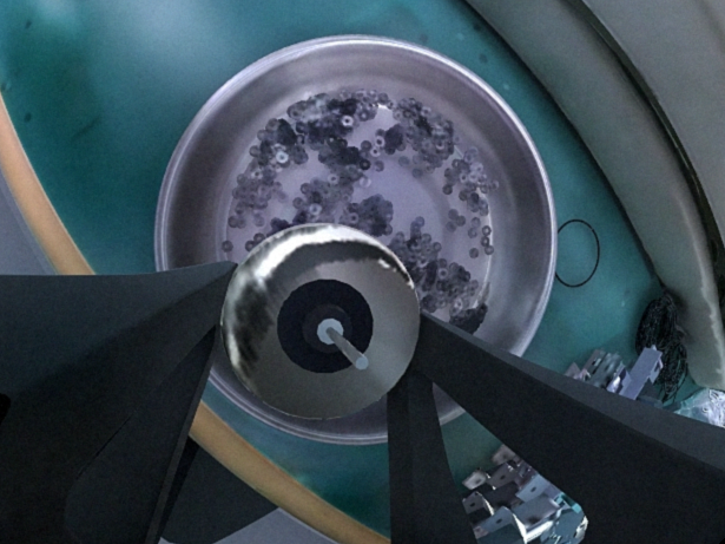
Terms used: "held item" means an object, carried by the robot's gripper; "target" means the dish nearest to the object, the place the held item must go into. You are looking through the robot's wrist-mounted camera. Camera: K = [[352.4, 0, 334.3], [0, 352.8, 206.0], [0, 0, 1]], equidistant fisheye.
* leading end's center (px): [321, 322]
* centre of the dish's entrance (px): [382, 240]
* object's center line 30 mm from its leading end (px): [358, 359]
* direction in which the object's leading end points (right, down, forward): [-0.18, 0.18, 0.97]
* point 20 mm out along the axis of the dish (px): [403, 241]
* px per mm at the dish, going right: 3.4
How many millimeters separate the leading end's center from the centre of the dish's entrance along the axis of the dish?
Hard to tell when looking along the axis: about 27 to 38 mm. A look from the side would help.
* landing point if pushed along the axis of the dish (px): [313, 297]
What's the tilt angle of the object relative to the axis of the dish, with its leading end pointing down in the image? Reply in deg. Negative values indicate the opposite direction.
5
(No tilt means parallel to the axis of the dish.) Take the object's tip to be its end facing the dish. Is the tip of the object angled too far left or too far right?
Too far left
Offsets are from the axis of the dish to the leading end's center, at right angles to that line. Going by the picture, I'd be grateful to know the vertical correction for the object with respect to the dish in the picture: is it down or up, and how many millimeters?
Up, 15.9 mm
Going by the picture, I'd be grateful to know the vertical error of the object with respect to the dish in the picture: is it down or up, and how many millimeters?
Down, 15.9 mm
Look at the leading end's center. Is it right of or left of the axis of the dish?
left
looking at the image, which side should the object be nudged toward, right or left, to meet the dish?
right
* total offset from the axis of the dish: 25.3 mm
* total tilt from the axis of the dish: 6°
